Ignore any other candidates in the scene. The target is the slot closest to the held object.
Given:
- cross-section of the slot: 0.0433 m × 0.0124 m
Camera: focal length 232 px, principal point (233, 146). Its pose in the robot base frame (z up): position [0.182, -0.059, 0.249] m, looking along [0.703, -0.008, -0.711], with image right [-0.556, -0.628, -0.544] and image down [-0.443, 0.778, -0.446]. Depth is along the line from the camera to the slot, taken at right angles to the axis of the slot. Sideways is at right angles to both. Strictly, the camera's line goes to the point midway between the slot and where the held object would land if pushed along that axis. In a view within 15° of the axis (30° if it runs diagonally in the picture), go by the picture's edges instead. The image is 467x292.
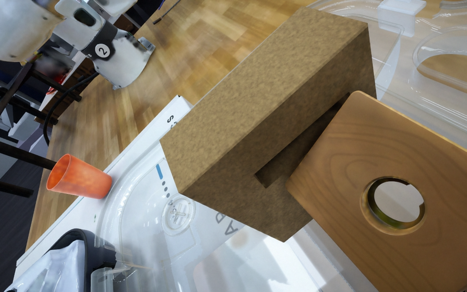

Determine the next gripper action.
Swing the held object's back end 9 deg towards the camera, pivoting on its leading end. Roll it 28 deg clockwise, as seen from its back end. Move the held object 0.0032 m down in the image and 0.0008 m towards the camera. Then guide it straight in.

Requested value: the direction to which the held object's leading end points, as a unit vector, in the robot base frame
[0.98, -0.14, 0.15]

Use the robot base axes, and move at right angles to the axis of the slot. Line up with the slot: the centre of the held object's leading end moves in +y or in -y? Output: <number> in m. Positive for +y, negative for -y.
0.0033
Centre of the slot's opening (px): (304, 143)
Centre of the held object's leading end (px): (317, 142)
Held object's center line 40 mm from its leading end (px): (438, 240)
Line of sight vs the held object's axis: 68 deg
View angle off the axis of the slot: 57 deg
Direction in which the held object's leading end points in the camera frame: [-0.54, -0.61, 0.59]
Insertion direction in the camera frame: [-0.43, -0.58, 0.69]
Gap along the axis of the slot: 0.0031 m
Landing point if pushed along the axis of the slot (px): (311, 137)
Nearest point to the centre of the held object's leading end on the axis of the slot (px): (310, 148)
